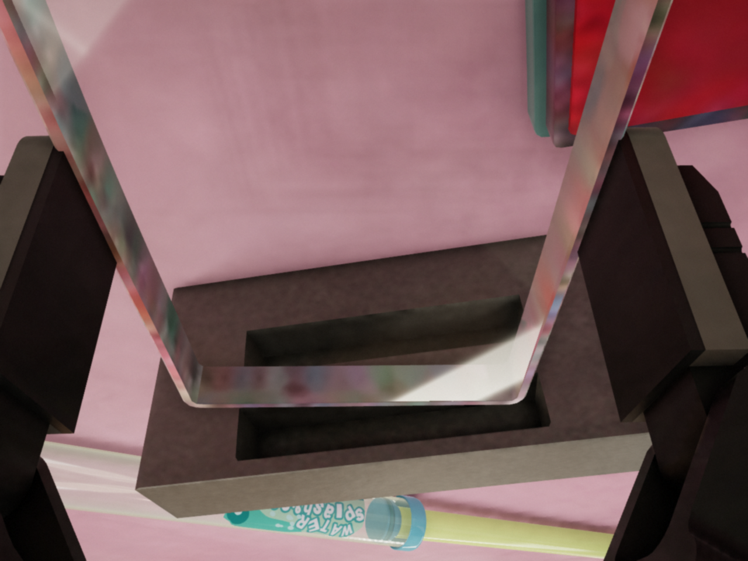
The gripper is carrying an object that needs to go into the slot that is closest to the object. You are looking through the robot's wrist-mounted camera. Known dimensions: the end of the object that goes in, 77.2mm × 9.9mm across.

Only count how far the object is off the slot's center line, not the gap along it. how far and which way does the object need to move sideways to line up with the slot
4.8 mm right
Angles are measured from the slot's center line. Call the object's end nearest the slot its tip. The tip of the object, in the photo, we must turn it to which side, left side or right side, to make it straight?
right
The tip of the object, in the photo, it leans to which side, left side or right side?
left
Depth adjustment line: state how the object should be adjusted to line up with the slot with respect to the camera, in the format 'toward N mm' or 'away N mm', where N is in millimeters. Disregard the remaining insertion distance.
away 1.8 mm
